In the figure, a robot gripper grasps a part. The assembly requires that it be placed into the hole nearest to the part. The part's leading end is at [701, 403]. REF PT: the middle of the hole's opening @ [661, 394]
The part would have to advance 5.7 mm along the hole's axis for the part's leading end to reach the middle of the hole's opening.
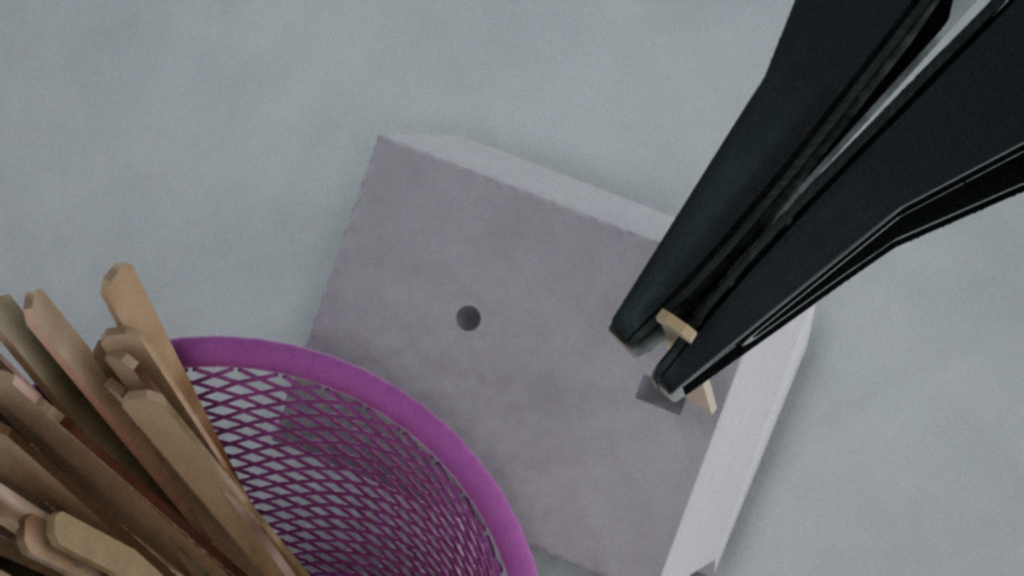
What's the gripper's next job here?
Tilt the part's tail end 9° to the left and 9° toward the bottom of the picture, pivoting on its leading end. Turn it 13° anticlockwise, as seen from its tail end. Move the part 6.9 mm to the left. Then guide it straight in.
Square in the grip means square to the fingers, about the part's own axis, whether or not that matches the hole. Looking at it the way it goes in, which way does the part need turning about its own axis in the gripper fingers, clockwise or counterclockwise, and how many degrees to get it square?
9° clockwise
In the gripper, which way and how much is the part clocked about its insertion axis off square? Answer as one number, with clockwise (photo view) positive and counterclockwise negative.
-9°
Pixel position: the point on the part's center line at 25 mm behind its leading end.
[696, 387]
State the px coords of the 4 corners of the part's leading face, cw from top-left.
[690, 390], [717, 408], [712, 416], [685, 397]
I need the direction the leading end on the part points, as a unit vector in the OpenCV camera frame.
[0.08, 0.12, 0.99]
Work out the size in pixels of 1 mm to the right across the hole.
6.7
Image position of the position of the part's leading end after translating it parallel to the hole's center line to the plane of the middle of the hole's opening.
[708, 400]
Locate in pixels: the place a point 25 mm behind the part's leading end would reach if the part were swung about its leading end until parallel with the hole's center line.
[666, 416]
